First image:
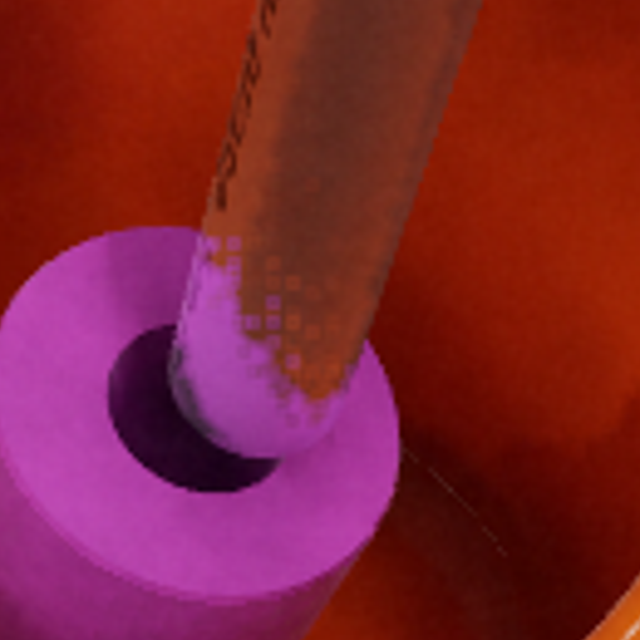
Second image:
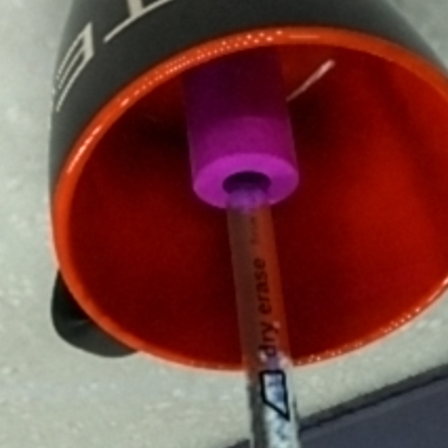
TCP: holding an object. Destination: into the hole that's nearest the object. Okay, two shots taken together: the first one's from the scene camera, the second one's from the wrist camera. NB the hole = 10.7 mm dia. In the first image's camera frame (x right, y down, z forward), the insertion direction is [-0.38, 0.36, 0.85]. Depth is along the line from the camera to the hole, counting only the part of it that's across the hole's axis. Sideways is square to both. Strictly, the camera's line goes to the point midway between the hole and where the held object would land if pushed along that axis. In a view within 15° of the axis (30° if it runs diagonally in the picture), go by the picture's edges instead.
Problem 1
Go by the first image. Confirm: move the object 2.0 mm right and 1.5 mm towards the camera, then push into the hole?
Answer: Not yet. That move goes the wrong way. Tilt the object's tail end 6° right and 6° away from the camera, pivoting on its leading end. Move the object 2.0 mm left and 1.5 mm towards the camera. Then guide it straight in.
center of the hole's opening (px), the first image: (200, 407)
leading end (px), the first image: (256, 384)
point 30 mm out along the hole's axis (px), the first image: (365, 106)
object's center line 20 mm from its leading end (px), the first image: (311, 195)
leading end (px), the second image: (246, 199)
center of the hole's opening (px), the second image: (246, 183)
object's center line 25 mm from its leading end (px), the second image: (258, 290)
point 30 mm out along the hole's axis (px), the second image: (260, 304)
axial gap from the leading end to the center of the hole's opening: 2.5 mm
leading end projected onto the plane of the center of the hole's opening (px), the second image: (245, 189)
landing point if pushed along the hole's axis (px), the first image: (243, 406)
